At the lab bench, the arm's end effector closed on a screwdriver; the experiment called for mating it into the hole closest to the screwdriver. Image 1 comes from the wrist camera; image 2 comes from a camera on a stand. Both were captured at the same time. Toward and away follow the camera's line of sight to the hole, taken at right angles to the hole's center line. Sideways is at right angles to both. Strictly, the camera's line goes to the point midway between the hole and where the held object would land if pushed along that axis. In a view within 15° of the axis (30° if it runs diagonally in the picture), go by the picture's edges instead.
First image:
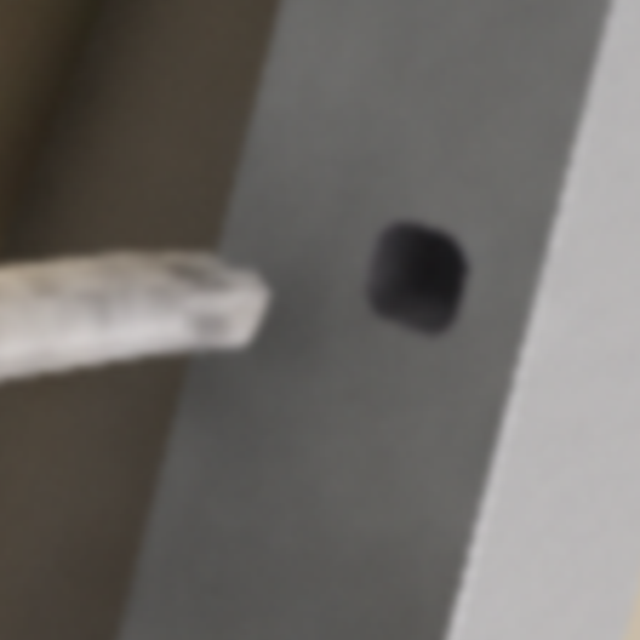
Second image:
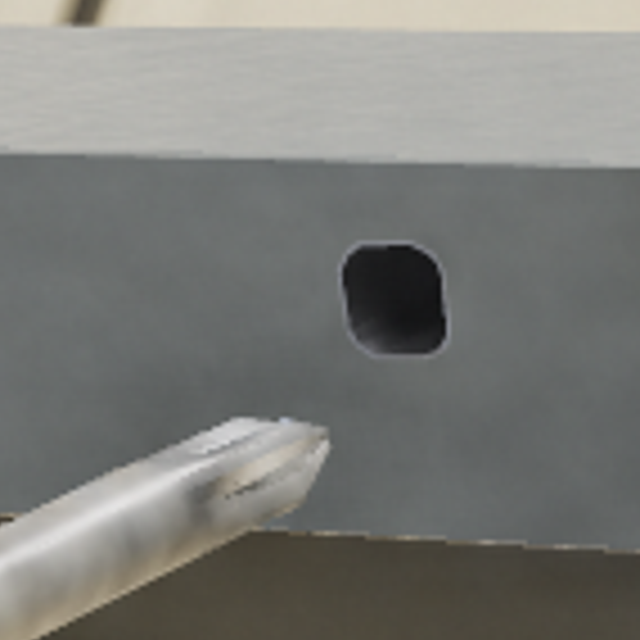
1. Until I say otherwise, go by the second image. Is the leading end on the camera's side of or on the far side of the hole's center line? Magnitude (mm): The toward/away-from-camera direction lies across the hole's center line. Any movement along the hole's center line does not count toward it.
camera's side, 0.2 mm
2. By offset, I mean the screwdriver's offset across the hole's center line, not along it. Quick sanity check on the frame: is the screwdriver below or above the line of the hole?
Below
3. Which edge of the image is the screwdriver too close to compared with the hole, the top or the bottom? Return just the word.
bottom
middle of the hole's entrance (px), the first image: (416, 278)
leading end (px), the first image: (259, 296)
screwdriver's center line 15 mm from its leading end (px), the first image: (140, 312)
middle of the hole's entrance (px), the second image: (395, 300)
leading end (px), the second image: (319, 438)
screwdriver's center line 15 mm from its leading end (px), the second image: (161, 515)
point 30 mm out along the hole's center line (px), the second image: (80, 457)
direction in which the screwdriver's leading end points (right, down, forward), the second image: [0.51, -0.29, 0.81]
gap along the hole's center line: 11.8 mm
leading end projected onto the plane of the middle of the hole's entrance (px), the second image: (437, 376)
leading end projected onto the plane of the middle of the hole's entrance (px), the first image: (347, 287)
